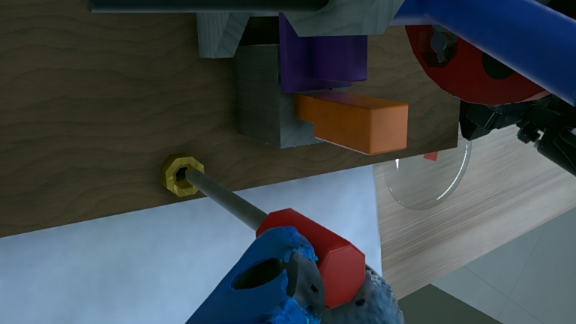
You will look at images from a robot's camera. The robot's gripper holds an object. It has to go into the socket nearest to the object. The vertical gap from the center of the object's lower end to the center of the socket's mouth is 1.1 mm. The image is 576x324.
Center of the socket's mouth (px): (185, 176)
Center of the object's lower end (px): (187, 172)
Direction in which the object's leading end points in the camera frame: [-0.51, -0.21, 0.83]
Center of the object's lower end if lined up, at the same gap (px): (186, 177)
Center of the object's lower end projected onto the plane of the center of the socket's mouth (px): (186, 171)
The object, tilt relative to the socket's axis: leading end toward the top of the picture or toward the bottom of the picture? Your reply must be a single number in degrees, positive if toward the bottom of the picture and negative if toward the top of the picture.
-1
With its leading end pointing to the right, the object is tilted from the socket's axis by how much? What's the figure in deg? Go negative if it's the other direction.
0
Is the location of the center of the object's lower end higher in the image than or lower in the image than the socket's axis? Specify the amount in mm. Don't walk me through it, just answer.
2.2 mm higher
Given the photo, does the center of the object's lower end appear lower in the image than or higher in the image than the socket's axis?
Higher
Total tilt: 1°
